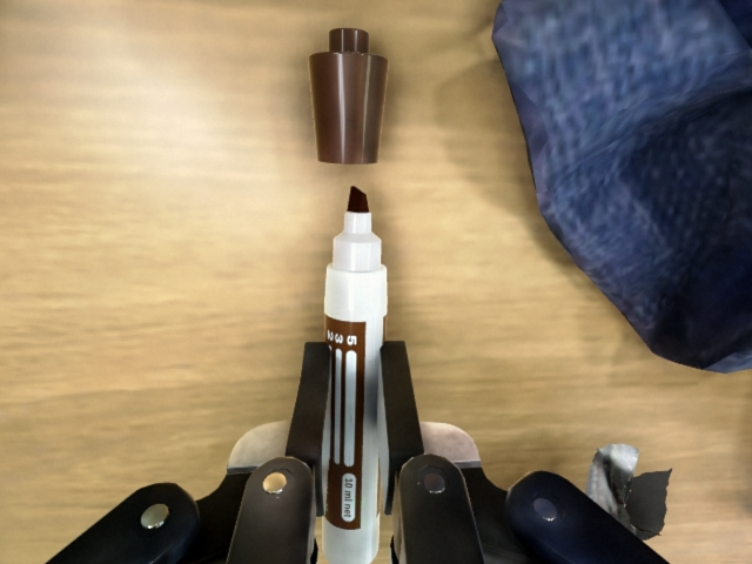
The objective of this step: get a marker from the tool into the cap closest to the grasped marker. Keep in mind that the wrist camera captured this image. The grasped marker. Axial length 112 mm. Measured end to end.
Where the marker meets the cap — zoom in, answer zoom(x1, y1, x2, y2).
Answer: zoom(280, 140, 450, 310)
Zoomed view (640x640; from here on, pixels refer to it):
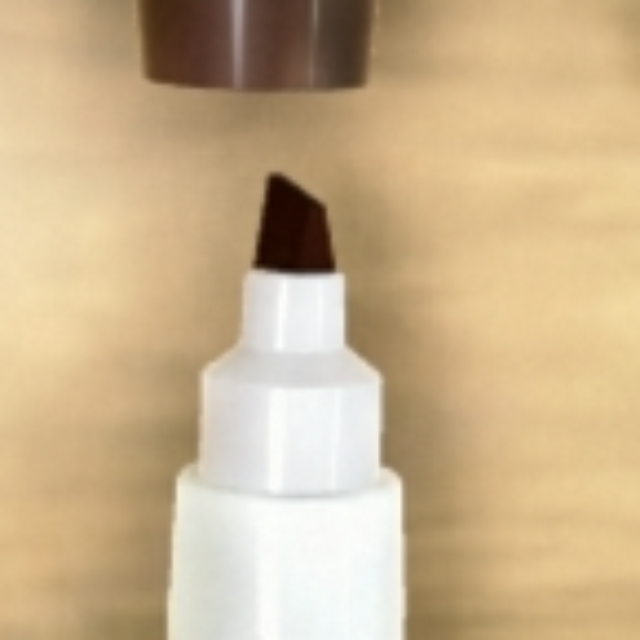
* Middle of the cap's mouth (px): (256, 82)
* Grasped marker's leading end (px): (291, 173)
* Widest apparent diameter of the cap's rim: 206 px
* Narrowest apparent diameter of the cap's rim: 16 px
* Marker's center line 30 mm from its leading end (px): (282, 600)
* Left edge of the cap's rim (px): (151, 79)
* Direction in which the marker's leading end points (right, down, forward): [0.03, -0.97, -0.25]
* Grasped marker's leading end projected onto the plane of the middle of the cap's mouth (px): (293, 86)
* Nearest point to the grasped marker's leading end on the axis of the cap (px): (255, 168)
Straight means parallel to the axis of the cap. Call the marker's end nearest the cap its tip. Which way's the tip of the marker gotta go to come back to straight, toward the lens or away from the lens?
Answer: Toward
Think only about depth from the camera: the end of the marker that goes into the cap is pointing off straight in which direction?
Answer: Away from the camera
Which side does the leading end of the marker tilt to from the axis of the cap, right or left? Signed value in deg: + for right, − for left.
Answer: 0
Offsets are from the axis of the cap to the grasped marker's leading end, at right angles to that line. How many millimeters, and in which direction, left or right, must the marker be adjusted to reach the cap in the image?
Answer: 2.5 mm, left
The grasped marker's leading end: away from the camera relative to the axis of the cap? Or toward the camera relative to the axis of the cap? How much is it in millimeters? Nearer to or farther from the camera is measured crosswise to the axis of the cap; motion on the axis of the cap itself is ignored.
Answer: Unclear from this view: somewhere between 5.0 mm toward and 12.0 mm away. A closer look or another angle would help.
